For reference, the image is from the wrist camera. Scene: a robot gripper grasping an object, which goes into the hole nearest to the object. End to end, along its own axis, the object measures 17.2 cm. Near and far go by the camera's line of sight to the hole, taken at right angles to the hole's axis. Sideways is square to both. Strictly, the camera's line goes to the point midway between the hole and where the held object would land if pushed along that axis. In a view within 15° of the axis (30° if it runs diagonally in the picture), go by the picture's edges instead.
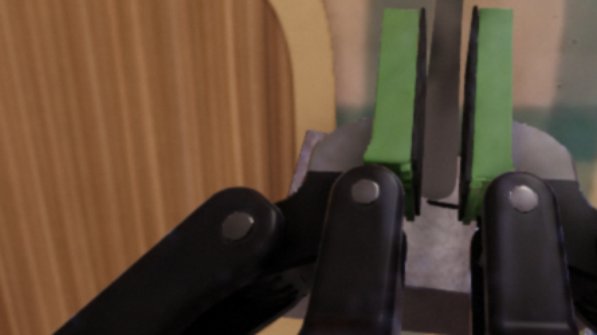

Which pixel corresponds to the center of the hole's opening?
[446, 205]
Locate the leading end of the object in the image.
[433, 199]
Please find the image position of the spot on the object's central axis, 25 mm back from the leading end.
[436, 169]
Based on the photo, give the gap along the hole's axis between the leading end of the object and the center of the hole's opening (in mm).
3.2
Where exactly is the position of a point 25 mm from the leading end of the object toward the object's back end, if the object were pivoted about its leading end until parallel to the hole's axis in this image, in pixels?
[450, 160]
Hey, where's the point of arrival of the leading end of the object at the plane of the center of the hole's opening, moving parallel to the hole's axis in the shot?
[431, 203]
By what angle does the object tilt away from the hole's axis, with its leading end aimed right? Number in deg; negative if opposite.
8
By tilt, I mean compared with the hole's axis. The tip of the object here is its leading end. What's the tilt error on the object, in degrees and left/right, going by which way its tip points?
8° right
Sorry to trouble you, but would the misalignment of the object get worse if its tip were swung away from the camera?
Yes
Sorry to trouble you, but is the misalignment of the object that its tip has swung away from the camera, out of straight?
Yes
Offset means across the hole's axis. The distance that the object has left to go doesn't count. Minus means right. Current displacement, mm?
5.8 mm
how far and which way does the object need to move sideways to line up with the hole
5.8 mm right
